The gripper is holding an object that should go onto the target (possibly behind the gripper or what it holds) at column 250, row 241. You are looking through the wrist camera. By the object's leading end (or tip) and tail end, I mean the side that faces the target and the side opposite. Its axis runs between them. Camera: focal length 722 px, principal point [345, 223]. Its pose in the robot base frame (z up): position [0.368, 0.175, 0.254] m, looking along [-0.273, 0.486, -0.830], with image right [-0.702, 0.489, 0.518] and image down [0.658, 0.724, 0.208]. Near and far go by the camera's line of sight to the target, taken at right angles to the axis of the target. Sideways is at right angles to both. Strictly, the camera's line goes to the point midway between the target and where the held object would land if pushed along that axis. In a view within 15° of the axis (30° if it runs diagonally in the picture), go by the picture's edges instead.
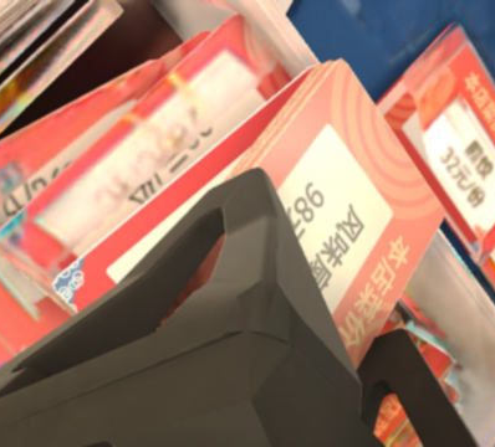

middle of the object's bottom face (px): [291, 268]
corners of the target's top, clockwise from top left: [45, 284], [316, 58], [407, 208], [185, 422]
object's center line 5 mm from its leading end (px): [304, 269]
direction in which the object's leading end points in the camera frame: [-0.70, 0.02, 0.71]
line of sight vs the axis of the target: 28°
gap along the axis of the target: 24.1 mm
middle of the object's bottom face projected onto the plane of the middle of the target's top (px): [251, 245]
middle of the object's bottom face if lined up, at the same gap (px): [290, 264]

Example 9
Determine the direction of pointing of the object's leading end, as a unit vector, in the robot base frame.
[0.31, 0.02, -0.95]

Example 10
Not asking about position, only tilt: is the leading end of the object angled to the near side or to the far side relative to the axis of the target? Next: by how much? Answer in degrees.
near side, 5°

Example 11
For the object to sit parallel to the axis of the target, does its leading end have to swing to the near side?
no

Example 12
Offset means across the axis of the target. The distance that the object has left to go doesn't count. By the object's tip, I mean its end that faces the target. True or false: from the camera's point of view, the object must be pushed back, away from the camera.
False

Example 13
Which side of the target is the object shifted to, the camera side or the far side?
The far side, 0.8 mm.

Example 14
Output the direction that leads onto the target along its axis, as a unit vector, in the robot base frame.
[0.00, 0.00, -1.00]

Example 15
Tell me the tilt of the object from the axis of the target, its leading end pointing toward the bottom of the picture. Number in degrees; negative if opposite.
+18

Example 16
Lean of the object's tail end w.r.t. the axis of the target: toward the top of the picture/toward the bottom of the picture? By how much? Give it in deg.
up, 18°

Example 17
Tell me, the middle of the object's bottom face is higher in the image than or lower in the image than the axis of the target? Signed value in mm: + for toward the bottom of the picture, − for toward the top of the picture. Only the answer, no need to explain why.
+1.0

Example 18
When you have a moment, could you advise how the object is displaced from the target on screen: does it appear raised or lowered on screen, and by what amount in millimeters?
Lowered, 1.0 mm

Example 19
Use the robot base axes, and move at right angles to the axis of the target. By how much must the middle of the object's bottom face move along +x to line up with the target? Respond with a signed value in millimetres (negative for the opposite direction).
-0.6

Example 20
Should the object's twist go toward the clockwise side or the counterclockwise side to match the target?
clockwise

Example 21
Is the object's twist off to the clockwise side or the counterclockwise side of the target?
counterclockwise
